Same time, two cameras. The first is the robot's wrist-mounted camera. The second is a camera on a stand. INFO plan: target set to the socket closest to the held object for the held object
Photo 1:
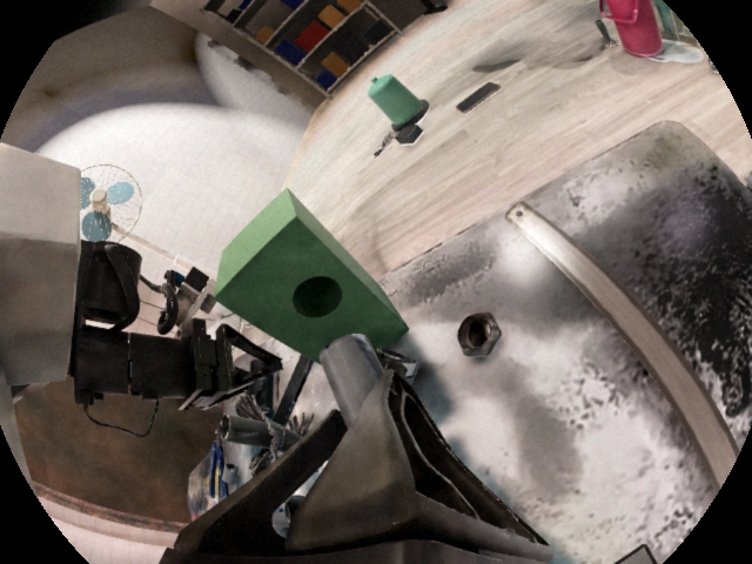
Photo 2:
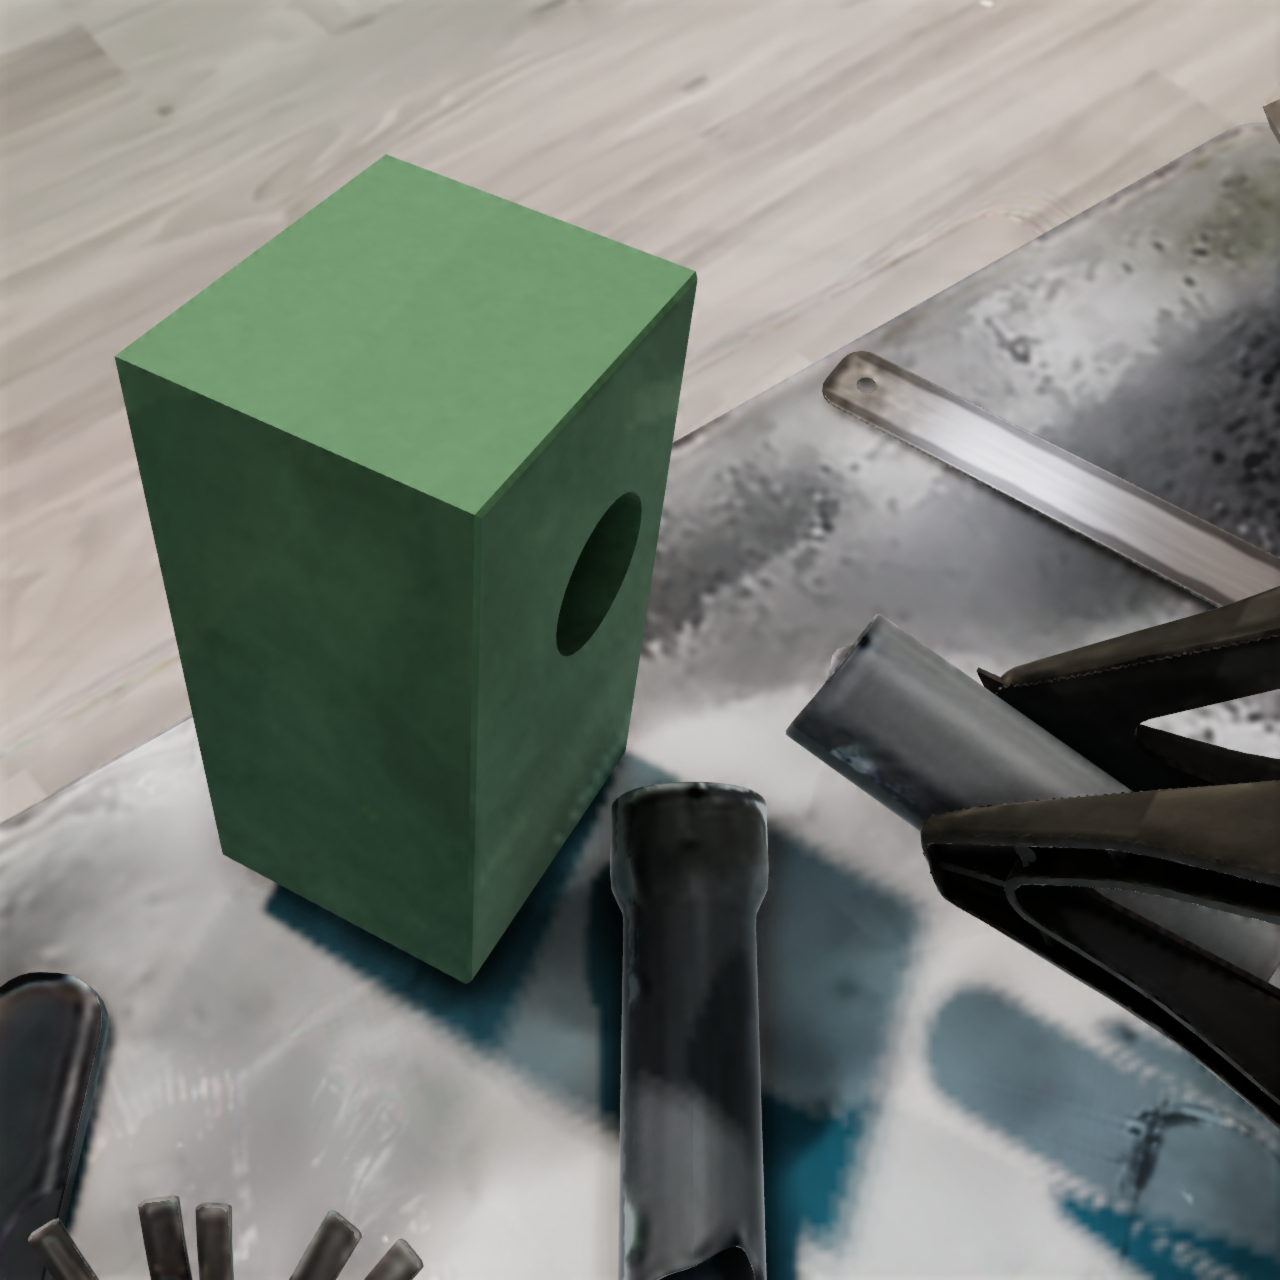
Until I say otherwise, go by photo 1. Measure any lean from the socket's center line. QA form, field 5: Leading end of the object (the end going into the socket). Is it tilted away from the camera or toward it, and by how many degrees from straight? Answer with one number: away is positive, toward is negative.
-13.4°

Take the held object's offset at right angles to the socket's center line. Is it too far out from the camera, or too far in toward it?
Too far out from the camera, 1 mm.

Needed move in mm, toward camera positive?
1 mm

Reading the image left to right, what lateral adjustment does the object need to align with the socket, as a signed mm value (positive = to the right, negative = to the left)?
-3 mm
